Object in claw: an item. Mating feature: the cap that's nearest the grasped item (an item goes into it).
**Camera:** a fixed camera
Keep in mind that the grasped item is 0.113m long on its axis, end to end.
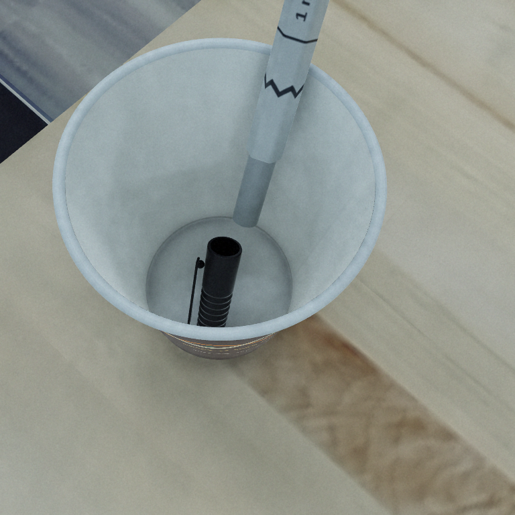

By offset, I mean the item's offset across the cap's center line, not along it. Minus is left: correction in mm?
-5.1 mm
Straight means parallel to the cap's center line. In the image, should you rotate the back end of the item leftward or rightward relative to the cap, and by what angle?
Leftward, 4°
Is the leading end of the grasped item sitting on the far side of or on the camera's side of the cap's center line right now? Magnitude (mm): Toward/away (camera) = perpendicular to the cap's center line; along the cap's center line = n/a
2.3 mm to the far side
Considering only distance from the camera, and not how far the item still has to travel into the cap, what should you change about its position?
Move it closer to the camera
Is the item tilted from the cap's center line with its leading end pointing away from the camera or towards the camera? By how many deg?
3° away
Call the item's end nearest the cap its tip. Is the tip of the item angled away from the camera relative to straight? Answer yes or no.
yes
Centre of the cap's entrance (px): (225, 246)
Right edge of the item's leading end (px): (258, 222)
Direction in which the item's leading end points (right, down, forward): [-0.23, 0.73, 0.65]
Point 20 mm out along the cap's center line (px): (233, 198)
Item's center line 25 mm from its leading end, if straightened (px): (257, 154)
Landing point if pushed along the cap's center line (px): (240, 245)
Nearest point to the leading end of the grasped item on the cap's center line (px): (229, 220)
